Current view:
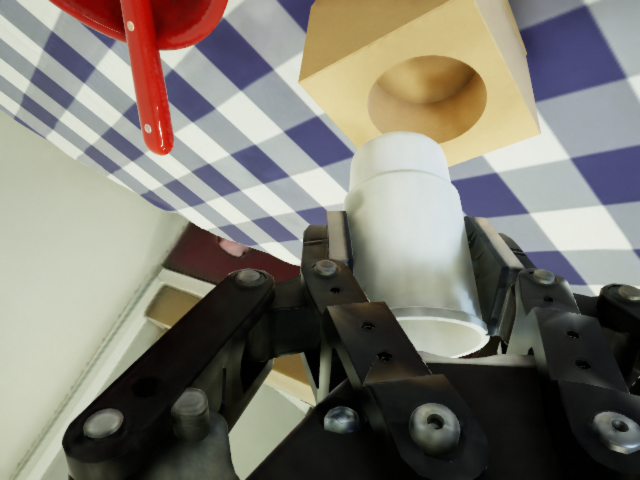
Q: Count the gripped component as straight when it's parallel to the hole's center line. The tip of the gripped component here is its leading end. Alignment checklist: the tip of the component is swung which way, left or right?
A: left
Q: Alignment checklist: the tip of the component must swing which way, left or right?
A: right
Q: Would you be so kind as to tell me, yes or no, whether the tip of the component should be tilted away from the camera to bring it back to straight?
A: Yes
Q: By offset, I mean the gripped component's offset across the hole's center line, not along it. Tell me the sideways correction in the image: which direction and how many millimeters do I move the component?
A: Right, 10.6 mm
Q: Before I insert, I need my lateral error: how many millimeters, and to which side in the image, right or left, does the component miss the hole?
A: 10.6 mm, left
